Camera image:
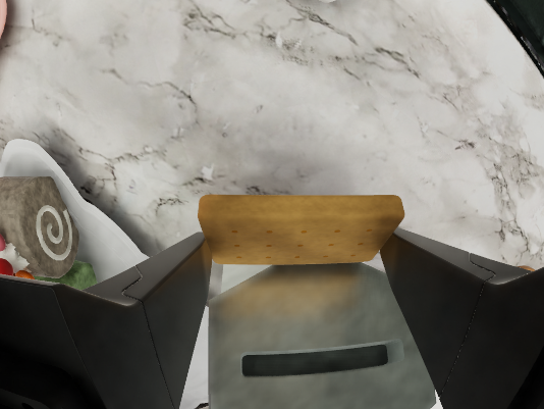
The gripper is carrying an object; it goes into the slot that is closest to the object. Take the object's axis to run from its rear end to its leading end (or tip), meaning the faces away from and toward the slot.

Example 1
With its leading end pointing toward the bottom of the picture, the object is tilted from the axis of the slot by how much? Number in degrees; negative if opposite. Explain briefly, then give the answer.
Leading end at (294, 256)
30 mm back along its center line: (306, 216)
If it were straight, that would be at (306, 218)
The difference has a component of 1.5 px toward the top of the picture
At about 3.16 px/mm, that's 1.5 / 3.16 = 0.5 mm
Its rear end leans asin(0.5 / 30) = 1° that way, so its leading end points toward the bottom of the picture
So: 1
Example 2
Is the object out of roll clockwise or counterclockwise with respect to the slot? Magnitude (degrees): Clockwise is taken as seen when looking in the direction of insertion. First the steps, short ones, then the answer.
Across its leading end, its midline runs from (215, 255) to (369, 253)
Matched to the slot, that would run from (215, 256) to (369, 252)
So it's rolled about 1° clockwise
So: 1° clockwise
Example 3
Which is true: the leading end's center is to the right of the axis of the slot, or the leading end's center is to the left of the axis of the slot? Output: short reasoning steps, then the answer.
Leading end at (294, 256), slot at (326, 360)
Gap along the axis ≈ 8.0 mm
Pushed straight in, it lands at (292, 263)
Its miss has a component of 31.1 px left
Scale that way ≈ 2.73 px/mm
Offset = 31.1 / 2.73 = 11.4 mm
So: left
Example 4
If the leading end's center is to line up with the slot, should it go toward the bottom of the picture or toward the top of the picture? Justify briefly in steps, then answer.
Leading end at (294, 256), slot at (326, 360)
Gap along the axis ≈ 8.0 mm
Pushed straight in, it lands at (292, 263)
Its miss has a component of 97.9 px toward the top of the picture
Scale that way ≈ 2.65 px/mm
Offset = 97.9 / 2.65 = 36.9 mm
So: down
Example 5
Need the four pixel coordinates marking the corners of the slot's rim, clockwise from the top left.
(240, 351), (402, 338), (405, 361), (240, 377)
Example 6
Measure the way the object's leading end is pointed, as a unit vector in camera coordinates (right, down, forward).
[-0.06, 0.58, 0.81]
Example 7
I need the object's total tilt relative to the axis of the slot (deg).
1
